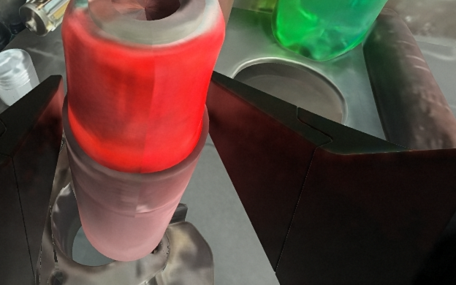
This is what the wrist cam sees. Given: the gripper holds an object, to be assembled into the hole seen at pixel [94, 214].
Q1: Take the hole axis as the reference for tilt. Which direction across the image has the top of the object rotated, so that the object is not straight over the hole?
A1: Right
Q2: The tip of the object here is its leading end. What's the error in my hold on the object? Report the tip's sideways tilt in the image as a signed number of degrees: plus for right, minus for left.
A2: -5°
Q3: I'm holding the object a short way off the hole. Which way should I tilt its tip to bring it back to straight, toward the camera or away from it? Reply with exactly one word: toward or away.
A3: toward
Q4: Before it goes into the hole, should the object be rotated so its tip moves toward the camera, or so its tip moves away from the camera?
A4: It should be rotated so its tip moves toward the camera.
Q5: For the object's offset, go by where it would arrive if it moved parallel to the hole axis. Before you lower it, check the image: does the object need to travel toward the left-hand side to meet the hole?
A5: Yes
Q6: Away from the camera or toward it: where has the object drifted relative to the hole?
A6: Toward it
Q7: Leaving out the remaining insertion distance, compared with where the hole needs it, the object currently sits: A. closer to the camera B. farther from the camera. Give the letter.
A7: A
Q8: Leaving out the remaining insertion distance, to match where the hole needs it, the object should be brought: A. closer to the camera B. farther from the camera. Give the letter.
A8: B
